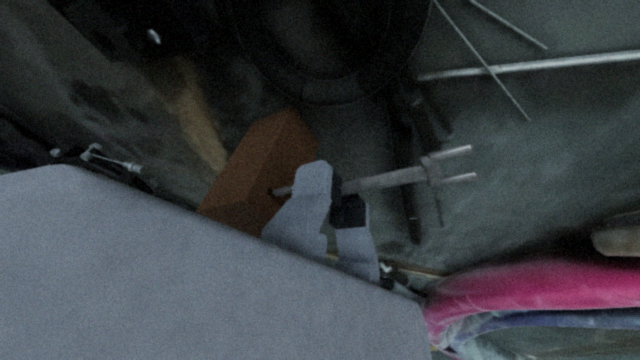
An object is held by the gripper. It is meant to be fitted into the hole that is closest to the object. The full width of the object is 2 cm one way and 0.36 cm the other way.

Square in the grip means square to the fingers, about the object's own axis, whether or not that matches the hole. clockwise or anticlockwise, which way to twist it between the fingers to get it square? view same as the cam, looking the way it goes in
anticlockwise
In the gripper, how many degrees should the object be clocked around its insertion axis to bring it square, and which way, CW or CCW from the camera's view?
14° CCW
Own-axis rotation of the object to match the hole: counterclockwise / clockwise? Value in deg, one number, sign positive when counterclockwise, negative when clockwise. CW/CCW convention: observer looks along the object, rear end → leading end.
2
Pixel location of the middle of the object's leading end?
x=281, y=201
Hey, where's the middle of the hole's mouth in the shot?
x=278, y=199
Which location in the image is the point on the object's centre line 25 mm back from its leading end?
x=315, y=194
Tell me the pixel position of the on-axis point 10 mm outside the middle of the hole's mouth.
x=290, y=197
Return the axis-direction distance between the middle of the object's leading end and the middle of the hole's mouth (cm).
0.1
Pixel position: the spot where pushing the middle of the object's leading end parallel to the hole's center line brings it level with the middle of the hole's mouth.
x=280, y=201
